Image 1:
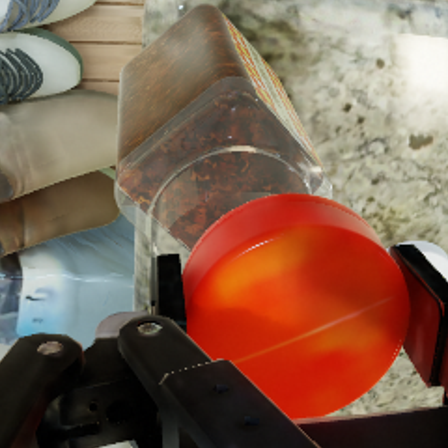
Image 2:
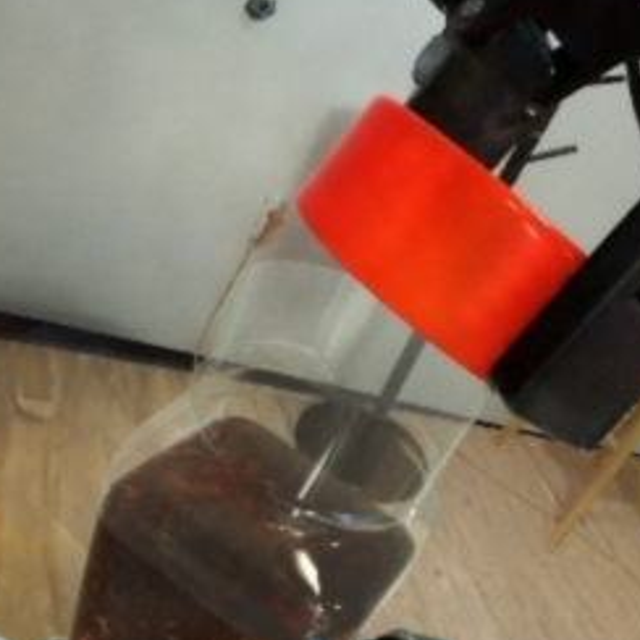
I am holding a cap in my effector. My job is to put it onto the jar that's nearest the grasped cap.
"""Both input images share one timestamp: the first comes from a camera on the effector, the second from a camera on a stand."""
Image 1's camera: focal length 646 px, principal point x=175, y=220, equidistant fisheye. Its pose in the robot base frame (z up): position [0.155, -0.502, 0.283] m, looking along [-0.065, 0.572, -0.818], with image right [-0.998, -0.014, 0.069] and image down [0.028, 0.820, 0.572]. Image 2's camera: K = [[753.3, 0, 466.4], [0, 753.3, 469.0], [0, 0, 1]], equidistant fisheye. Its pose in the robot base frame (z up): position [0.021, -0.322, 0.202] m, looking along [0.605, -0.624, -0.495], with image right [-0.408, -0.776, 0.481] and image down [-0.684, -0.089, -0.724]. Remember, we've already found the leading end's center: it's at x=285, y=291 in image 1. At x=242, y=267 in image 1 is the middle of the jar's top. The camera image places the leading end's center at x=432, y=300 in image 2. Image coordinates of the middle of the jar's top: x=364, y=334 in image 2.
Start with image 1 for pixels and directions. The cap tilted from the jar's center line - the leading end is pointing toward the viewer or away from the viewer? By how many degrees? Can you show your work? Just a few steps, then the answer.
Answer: If it were straight, the cap would be seen about 43° from end-on
It's seen about 30° from end-on
Its tail end leans 43 - 30 = 13° toward the viewer, so its leading end points away from the viewer
Answer: 13° away
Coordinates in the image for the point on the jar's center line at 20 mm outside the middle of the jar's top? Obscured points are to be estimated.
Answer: x=253, y=316
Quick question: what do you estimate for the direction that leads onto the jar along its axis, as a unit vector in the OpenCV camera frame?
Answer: [-0.07, -0.57, 0.82]
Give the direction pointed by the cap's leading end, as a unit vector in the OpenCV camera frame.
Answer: [-0.03, -0.37, 0.93]
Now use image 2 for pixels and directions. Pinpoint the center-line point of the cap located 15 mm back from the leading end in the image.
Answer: x=490, y=230
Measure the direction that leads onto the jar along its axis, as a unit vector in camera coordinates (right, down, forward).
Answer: [-0.48, 0.72, 0.49]
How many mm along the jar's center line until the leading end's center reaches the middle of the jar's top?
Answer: 14.0 mm
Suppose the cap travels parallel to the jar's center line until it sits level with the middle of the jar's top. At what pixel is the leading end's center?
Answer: x=394, y=367
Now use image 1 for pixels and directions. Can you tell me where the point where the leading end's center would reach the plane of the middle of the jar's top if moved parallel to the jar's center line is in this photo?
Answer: x=275, y=258
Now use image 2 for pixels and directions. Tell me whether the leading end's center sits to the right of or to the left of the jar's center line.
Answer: right
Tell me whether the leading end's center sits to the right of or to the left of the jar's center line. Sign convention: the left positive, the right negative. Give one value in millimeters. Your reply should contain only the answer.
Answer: -7.4
